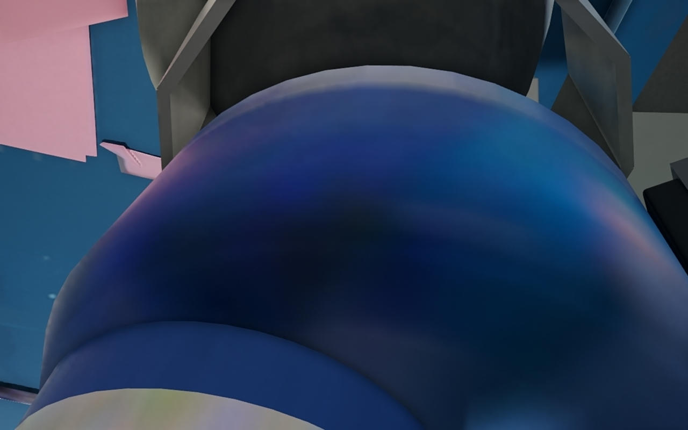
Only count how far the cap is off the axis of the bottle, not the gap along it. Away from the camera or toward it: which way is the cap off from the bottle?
away
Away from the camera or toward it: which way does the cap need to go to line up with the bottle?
toward
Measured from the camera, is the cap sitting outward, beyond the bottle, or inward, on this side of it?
Outward
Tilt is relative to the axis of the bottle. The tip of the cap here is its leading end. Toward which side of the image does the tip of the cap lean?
Right
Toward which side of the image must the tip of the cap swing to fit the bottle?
Left
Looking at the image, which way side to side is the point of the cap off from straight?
Right
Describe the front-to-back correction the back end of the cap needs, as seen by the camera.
Leaning away from the camera
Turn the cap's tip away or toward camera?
toward
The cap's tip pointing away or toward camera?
away
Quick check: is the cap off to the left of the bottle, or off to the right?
It's off to the left.
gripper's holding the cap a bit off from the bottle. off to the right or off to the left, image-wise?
to the left
